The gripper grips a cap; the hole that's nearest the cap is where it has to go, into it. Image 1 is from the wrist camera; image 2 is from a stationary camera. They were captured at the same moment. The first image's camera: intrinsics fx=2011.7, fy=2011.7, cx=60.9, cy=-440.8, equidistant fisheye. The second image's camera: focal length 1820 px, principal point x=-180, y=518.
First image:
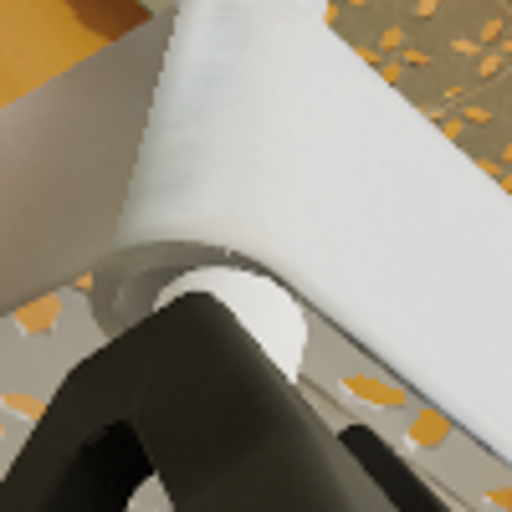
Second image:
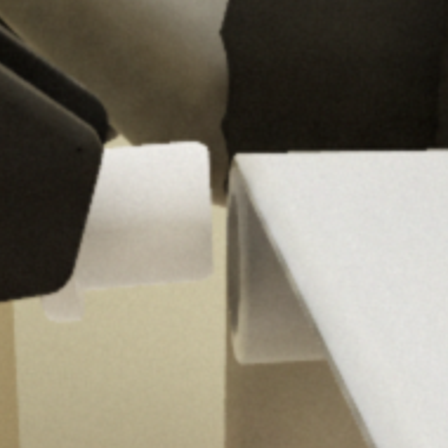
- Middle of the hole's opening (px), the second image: x=235, y=265

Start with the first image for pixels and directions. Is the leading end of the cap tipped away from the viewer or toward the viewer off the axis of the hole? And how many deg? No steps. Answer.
0°

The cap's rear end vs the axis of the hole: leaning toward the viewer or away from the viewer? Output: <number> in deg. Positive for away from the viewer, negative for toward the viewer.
0
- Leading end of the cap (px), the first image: x=232, y=313
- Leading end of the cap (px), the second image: x=210, y=210

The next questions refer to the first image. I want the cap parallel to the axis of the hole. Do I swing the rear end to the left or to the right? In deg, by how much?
3° right

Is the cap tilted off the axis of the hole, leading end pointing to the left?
No
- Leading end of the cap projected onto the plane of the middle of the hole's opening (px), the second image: x=234, y=209

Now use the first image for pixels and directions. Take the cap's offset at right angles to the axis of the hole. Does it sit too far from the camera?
No.
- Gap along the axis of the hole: 2.2 mm
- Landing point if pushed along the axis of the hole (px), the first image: x=236, y=294
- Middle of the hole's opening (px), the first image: x=192, y=316
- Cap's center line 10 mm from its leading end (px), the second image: x=103, y=219
